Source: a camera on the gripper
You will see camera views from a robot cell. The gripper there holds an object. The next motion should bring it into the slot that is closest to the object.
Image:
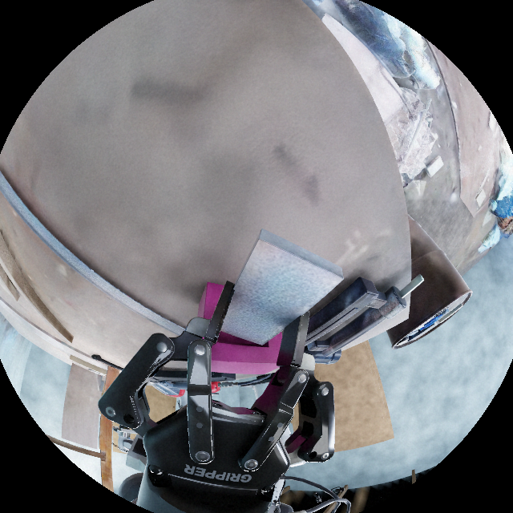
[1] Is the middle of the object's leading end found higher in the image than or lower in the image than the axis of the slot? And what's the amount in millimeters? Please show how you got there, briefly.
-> Leading end at (239, 333), slot at (243, 338)
Gap along the axis ≈ 6.9 mm
Pushed straight in, it lands at (236, 336)
Its miss has a component of 1.2 px toward the top of the picture
Scale that way ≈ 0.96 px/mm
Offset = 1.2 / 0.96 = 1.2 mm
Final answer: 1.2 mm higher
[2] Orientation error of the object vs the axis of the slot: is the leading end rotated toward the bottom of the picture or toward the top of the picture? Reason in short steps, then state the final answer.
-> Leading end at (239, 333)
50 mm back along its center line: (260, 310)
If it were straight, that would be at (264, 306)
The difference has a component of 4.3 px toward the bottom of the picture
At about 1.21 px/mm, that's 4.3 / 1.21 = 3.6 mm
Its tail end leans asin(3.6 / 50) = 4° that way, so its leading end points toward the top of the picture
Final answer: Up
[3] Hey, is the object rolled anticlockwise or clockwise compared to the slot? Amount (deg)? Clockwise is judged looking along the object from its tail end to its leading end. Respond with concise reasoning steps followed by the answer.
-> Across its leading end, its midline runs from (214, 324) to (263, 341)
Matched to the slot, that would run from (213, 330) to (263, 335)
So it's rolled about 14° clockwise
Final answer: 14° clockwise
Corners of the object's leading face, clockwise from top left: (216, 320), (264, 337), (262, 345), (213, 328)
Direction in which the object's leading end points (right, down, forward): [-0.36, 0.64, 0.67]
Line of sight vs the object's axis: 26°
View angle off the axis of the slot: 30°
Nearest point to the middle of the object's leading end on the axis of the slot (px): (245, 336)
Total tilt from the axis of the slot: 5°
